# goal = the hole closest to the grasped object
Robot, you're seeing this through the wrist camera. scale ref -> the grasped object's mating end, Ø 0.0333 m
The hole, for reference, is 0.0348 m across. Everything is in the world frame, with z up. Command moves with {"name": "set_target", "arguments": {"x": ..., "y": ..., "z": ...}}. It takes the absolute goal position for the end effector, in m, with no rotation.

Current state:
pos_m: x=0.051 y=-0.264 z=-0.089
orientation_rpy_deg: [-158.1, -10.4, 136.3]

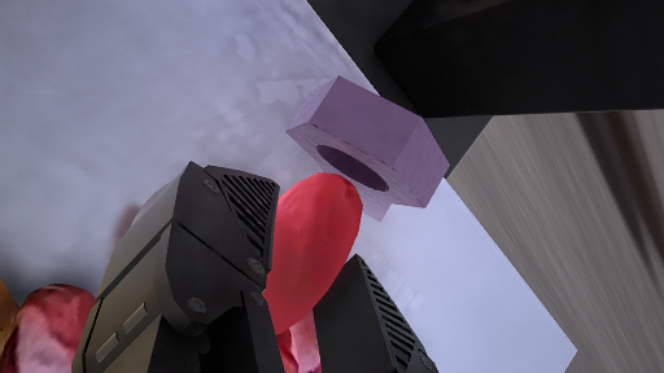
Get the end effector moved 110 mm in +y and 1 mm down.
{"name": "set_target", "arguments": {"x": 0.051, "y": -0.154, "z": -0.090}}
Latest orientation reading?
[-158.1, -10.4, 136.3]
